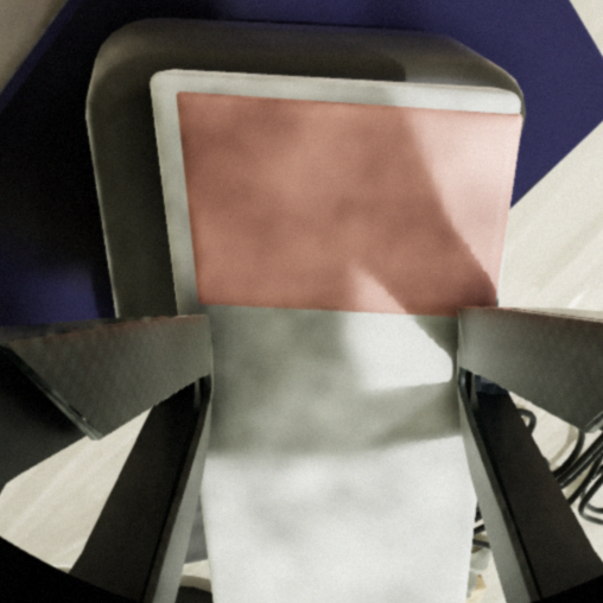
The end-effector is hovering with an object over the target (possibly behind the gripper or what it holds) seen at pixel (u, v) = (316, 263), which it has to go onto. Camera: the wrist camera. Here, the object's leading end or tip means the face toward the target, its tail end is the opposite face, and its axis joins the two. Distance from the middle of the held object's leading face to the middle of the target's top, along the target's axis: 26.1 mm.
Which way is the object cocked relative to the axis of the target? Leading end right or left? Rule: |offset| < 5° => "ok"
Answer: right

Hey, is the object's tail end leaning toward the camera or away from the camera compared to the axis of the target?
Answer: toward
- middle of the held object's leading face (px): (345, 359)
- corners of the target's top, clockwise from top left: (89, 67), (540, 71), (447, 377), (134, 419)
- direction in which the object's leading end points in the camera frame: [0.02, -0.26, 0.97]
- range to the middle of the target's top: 11.7 cm
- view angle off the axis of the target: 41°
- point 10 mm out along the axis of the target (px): (327, 295)
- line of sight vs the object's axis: 32°
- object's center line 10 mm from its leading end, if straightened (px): (361, 409)
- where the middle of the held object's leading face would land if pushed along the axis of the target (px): (312, 264)
